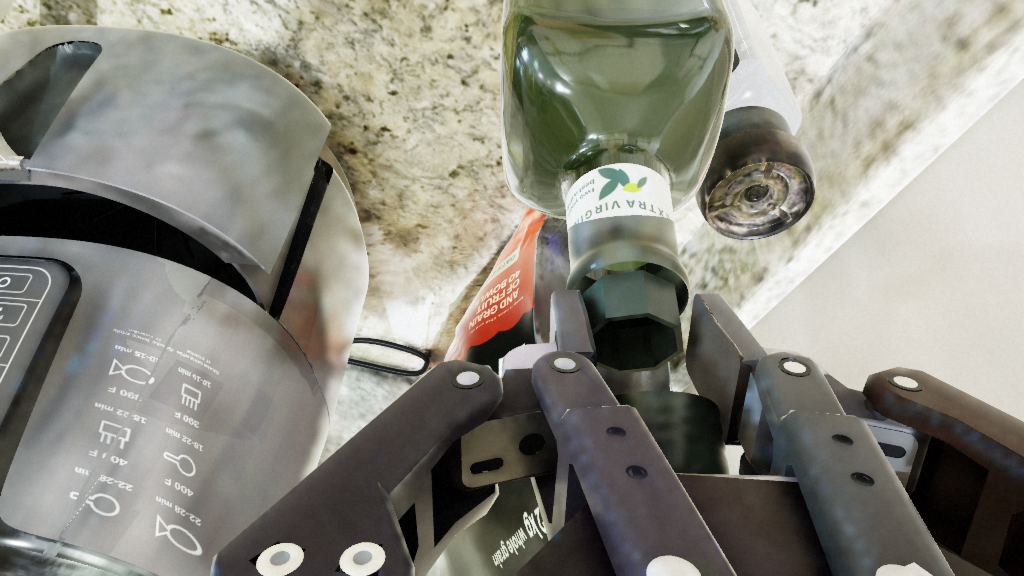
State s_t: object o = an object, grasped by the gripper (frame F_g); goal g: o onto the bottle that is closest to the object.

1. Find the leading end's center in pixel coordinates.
[648, 415]
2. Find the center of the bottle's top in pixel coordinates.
[632, 345]
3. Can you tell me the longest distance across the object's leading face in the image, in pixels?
140 px
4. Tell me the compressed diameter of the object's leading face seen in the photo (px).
46 px
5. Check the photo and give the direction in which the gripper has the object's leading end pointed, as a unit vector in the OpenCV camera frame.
[0.01, -0.87, 0.50]
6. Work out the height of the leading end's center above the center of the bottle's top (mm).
20 mm
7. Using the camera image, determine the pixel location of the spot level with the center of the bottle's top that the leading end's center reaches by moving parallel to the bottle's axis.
[640, 344]
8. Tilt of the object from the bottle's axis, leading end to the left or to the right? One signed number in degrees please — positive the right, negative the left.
1
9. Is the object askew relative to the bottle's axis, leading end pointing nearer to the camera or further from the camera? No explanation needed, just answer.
nearer
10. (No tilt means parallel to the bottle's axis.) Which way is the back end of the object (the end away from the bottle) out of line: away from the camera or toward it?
Away from the camera
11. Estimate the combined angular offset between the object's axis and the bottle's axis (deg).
11°
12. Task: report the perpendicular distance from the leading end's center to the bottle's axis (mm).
2 mm
